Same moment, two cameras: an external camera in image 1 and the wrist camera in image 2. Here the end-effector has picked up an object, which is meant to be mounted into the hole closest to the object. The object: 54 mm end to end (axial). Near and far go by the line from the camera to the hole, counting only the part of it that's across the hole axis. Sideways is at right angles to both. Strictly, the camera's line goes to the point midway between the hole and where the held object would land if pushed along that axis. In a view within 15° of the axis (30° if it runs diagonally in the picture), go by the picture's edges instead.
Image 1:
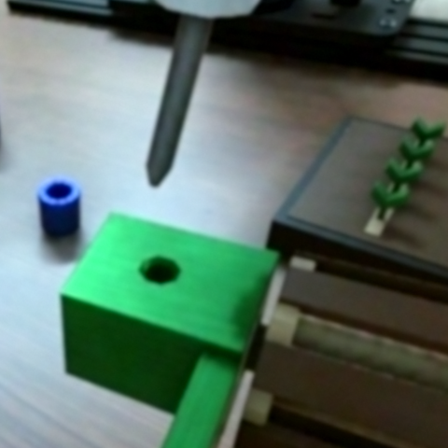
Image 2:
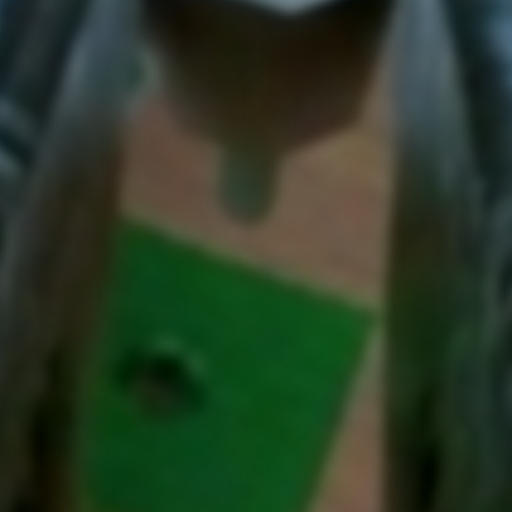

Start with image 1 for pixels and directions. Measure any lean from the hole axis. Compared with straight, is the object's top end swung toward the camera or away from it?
The top end is swung away from the camera.
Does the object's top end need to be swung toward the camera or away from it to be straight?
The top end needs to be swung toward the camera.
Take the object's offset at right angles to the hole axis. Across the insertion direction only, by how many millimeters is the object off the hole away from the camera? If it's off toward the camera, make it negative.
-6 mm
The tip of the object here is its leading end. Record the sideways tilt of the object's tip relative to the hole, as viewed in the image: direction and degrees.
Left, 8°
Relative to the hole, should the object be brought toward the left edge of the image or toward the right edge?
It should be brought toward the right edge.
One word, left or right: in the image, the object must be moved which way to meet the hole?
right
